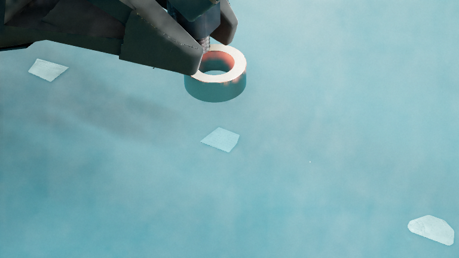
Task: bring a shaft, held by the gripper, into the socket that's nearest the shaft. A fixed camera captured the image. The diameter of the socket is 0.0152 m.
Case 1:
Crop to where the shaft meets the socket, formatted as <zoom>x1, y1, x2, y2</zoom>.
<zoom>150, 10, 260, 120</zoom>
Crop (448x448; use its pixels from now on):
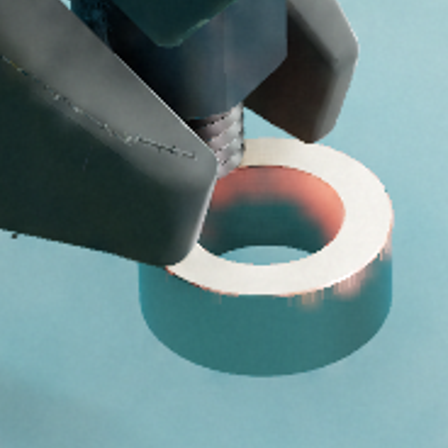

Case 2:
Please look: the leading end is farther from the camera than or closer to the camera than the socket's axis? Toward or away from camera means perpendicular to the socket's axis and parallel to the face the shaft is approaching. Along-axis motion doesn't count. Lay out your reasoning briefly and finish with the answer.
Leading end at x=187, y=158, socket at x=264, y=214
Gap along the axis ≈ 5.3 mm
Pushed straight in, it lands at x=189, y=202
Its miss has a component of 15.0 px farther from the camera
Scale that way ≈ 6.34 px/mm
Offset = 15.0 / 6.34 = 2.4 mm
Final answer: farther

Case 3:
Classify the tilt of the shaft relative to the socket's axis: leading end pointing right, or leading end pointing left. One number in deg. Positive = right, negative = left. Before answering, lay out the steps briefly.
Leading end at x=187, y=158
10 mm back along its center line: x=184, y=74
If it were straight, that would be at x=183, y=73
The difference has a component of 0.8 px right
At about 10.6 px/mm, that's 0.8 / 10.6 = 0.1 mm
Its back end leans asin(0.1 / 10) = 1° that way, so its leading end points left
Final answer: -1
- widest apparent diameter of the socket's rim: 158 px
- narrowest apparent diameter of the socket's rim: 97 px
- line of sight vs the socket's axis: 52°
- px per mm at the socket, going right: 10.3
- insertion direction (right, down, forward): [0.01, 0.74, 0.67]
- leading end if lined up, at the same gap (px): x=262, y=171
